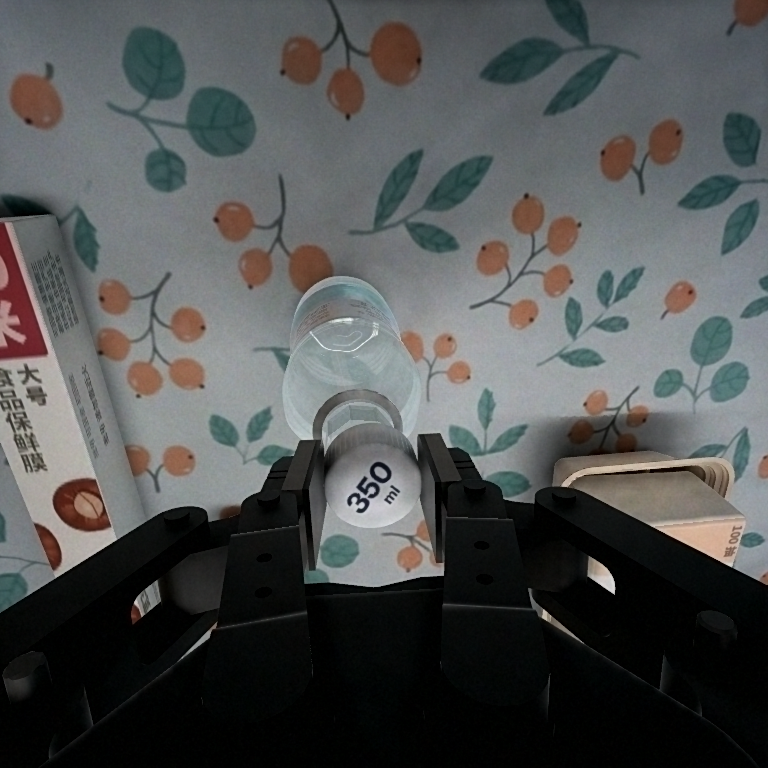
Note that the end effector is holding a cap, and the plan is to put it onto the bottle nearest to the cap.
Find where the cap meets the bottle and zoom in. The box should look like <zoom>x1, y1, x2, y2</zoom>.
<zoom>290, 400, 430, 540</zoom>
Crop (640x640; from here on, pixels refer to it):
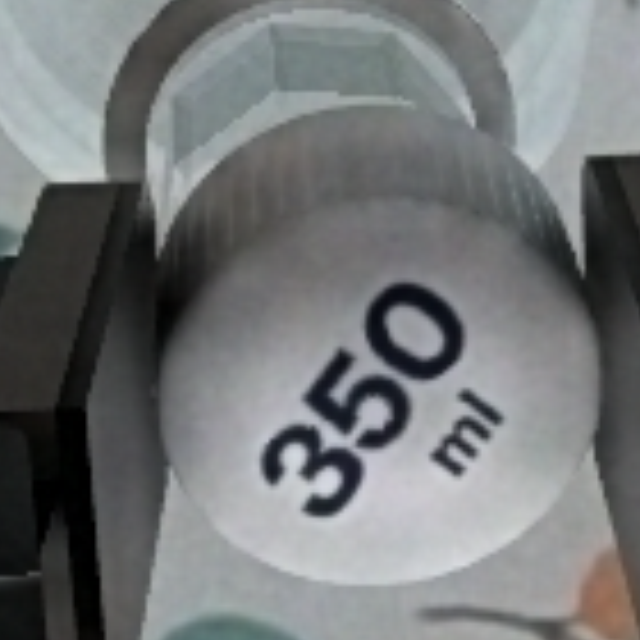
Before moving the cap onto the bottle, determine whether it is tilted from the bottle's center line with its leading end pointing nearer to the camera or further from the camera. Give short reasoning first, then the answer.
If it were straight, the cap would be seen about 32° from end-on
It's seen about 30° from end-on
Its back end leans 32 - 30 = 2° nearer to the camera, so its leading end points further from the camera
So: Further
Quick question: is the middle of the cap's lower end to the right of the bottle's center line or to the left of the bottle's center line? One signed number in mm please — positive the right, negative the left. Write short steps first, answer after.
Leading end at (365, 293), bottle at (323, 234)
Gap along the axis ≈ 6.3 mm
Pushed straight on, it lands at (358, 247)
Its miss has a component of 32.4 px to the right
Scale that way ≈ 13.77 px/mm
Offset = 32.4 / 13.77 = 2.4 mm
So: 2.4
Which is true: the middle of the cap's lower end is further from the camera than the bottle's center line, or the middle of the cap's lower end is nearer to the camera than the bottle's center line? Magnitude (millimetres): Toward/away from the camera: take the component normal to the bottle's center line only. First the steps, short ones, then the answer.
Leading end at (365, 293), bottle at (323, 234)
Gap along the axis ≈ 6.3 mm
Pushed straight on, it lands at (358, 247)
Its miss has a component of 18.0 px further from the camera
Scale that way ≈ 11.93 px/mm
Offset = 18.0 / 11.93 = 1.5 mm
So: Further, 1.5 mm
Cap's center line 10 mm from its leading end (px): (377, 368)
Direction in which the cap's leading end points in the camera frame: [-0.11, -0.35, 0.93]
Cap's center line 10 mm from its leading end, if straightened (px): (378, 372)
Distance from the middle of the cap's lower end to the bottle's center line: 2.8 mm
